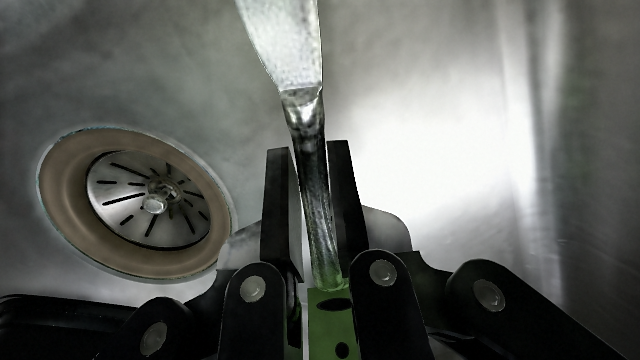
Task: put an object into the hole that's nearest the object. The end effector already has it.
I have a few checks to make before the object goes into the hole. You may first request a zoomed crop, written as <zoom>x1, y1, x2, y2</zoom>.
<zoom>290, 210, 400, 320</zoom>
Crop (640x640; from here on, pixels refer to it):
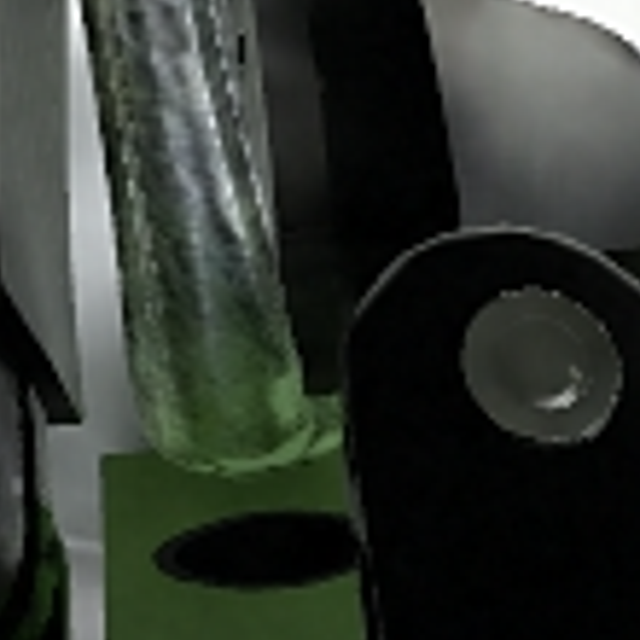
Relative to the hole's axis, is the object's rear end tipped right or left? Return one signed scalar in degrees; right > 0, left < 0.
-0.7
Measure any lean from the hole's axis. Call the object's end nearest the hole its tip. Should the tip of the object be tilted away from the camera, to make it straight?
Yes
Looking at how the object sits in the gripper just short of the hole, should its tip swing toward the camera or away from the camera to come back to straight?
Its tip should swing 3.1° away from the camera.
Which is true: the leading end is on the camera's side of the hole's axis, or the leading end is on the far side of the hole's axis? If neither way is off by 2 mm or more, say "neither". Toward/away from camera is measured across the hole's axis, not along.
far side
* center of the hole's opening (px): [276, 549]
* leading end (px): [257, 468]
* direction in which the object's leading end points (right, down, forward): [0.12, 0.73, 0.67]
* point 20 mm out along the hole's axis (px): [266, 482]
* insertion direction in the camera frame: [0.10, 0.70, 0.71]
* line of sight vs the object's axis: 23.8 degrees
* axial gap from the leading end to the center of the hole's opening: 16 mm
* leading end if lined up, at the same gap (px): [268, 497]
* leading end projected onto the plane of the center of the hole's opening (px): [265, 521]
